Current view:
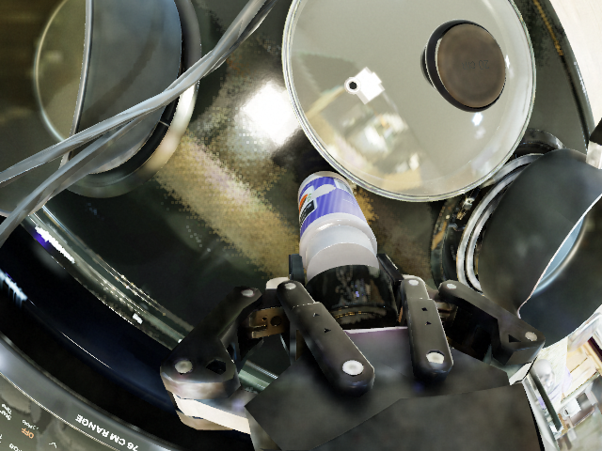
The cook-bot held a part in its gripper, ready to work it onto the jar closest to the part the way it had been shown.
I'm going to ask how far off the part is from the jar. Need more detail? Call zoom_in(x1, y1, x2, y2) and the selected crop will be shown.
zoom_in(240, 200, 390, 350)
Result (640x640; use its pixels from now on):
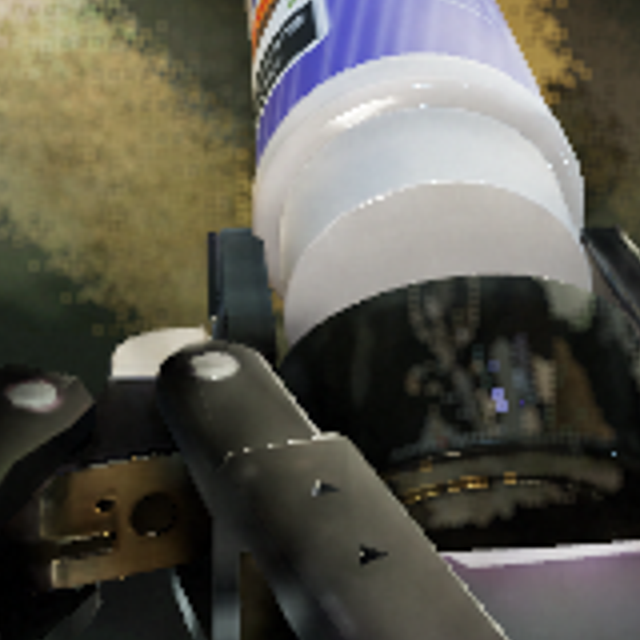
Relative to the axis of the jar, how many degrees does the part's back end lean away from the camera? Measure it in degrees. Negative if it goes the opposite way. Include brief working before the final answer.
Leading end at (457, 385)
20 mm back along its center line: (478, 537)
If it were straight, that would be at (483, 510)
The difference has a component of 31.2 px away from the camera
At about 5.86 px/mm, that's 31.2 / 5.86 = 5.3 mm
Its back end leans asin(5.3 / 20) = 15° that way, so its leading end points toward the camera
So: 15
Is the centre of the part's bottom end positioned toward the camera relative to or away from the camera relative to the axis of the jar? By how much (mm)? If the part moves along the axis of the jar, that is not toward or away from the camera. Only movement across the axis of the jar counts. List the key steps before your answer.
Leading end at (457, 385), jar at (440, 315)
Gap along the axis ≈ 7.9 mm
Pushed straight on, it lands at (448, 343)
Its miss has a component of 28.8 px away from the camera
Scale that way ≈ 6.18 px/mm
Offset = 28.8 / 6.18 = 4.7 mm
So: Away, 4.7 mm
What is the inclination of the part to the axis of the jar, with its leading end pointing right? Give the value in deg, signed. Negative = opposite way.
3
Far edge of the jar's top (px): (464, 424)
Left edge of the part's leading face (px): (275, 414)
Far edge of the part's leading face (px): (477, 468)
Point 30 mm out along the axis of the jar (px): (478, 496)
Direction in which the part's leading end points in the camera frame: [-0.02, -0.70, 0.71]
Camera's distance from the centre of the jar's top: 14.6 cm
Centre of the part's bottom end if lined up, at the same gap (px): (449, 357)
